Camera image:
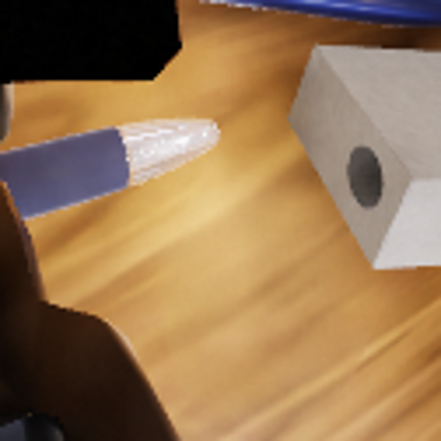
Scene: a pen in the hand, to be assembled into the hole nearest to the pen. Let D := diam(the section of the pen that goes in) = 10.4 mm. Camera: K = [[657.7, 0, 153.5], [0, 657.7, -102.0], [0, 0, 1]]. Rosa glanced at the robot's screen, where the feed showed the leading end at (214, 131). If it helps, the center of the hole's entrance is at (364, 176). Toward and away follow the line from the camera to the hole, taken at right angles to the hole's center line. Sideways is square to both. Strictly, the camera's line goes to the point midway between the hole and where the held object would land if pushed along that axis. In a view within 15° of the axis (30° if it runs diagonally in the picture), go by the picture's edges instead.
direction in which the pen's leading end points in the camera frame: [0.92, -0.10, 0.38]
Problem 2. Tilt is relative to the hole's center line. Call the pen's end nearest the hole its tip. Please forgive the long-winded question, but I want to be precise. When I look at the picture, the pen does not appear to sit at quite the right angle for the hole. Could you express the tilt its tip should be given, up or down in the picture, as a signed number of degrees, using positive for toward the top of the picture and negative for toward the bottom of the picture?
-13.5°
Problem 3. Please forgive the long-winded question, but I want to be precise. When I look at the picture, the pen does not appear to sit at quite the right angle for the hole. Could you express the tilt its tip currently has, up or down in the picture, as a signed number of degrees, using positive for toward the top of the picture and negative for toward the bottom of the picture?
+13.5°
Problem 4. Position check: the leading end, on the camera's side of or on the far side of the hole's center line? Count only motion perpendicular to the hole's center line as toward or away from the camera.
camera's side
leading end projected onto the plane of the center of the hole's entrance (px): (369, 133)
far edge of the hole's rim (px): (347, 175)
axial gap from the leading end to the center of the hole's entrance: 31.5 mm
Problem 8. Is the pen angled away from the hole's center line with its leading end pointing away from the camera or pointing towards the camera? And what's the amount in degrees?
away, 1.6 degrees
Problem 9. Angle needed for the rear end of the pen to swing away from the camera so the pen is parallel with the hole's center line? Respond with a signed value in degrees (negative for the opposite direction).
1.6
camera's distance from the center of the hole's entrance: 13.9 cm
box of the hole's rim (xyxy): [347, 144, 383, 209]
